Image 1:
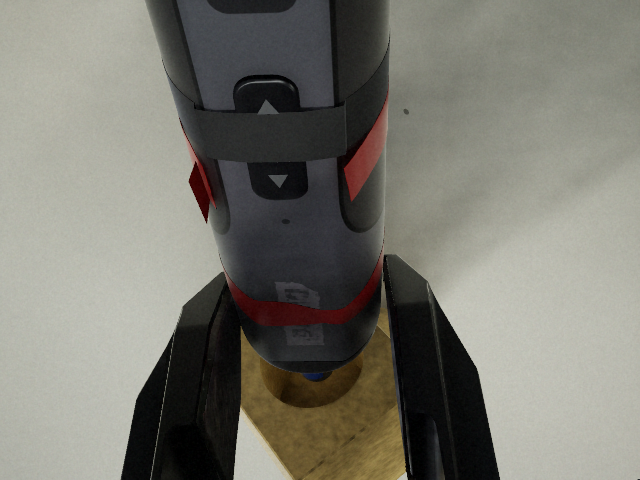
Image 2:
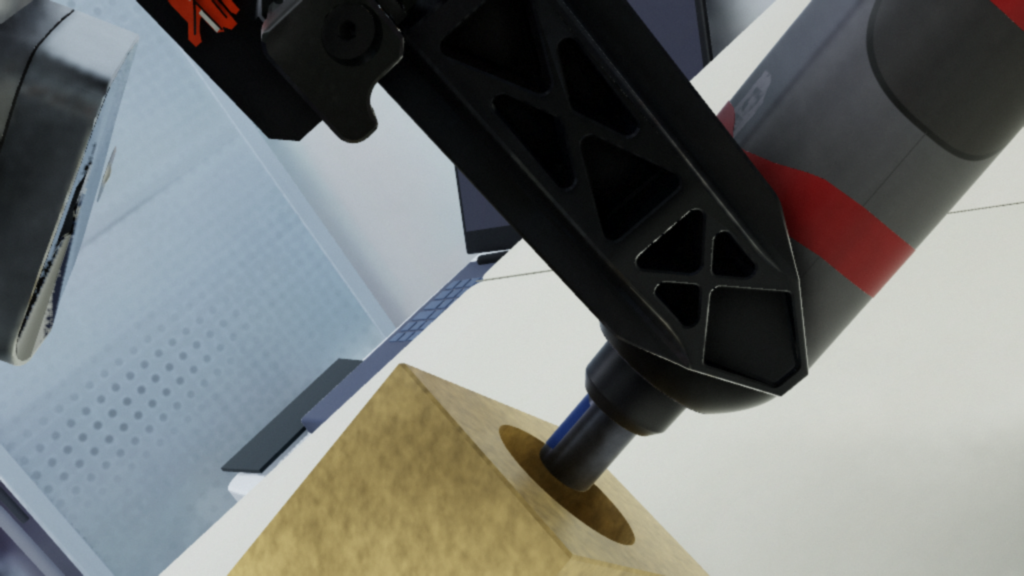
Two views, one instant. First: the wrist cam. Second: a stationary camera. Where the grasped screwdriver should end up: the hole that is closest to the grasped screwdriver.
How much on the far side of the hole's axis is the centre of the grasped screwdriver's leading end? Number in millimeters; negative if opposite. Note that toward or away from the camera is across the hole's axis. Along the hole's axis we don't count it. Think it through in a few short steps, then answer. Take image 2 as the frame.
Image 2: leading end at (562, 471), hole at (567, 483)
Image 1: leading end at (316, 365), hole at (311, 359)
Let g be the gap along the axis, d the offset away from image 2's camera, and s the offset to the right in image 2
s ≈ -1.9 mm
In image 2 it looks 1.0 mm out along the axis: 0.98 g + 0.22 d = 1.0
In image 1 it looks 0.8 mm across the axis (right is positive): -0.7 d + 0.71 s = 0.8
Solving: g = 1.7 mm, d = -3.1 mm
Final answer: -3.1

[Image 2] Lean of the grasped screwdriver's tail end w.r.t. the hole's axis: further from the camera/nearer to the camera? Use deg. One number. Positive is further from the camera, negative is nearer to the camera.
-8

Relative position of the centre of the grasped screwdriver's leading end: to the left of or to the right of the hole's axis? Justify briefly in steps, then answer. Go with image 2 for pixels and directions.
Leading end at (562, 471), hole at (567, 483)
Gap along the axis ≈ 1.7 mm
Pushed straight in, it lands at (556, 479)
Its miss has a component of 11.1 px to the left
Scale that way ≈ 5.92 px/mm
Offset = 11.1 / 5.92 = 1.9 mm
Final answer: left
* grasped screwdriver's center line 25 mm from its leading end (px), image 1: (311, 323)
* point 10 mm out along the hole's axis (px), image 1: (304, 342)
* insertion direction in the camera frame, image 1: [0.17, 0.61, 0.77]
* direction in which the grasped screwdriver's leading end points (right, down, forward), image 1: [0.05, 0.58, 0.82]
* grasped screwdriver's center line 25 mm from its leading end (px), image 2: (657, 362)
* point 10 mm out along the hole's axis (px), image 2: (604, 439)
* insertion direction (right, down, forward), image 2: [-0.63, 0.77, 0.12]
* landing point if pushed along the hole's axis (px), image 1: (317, 368)
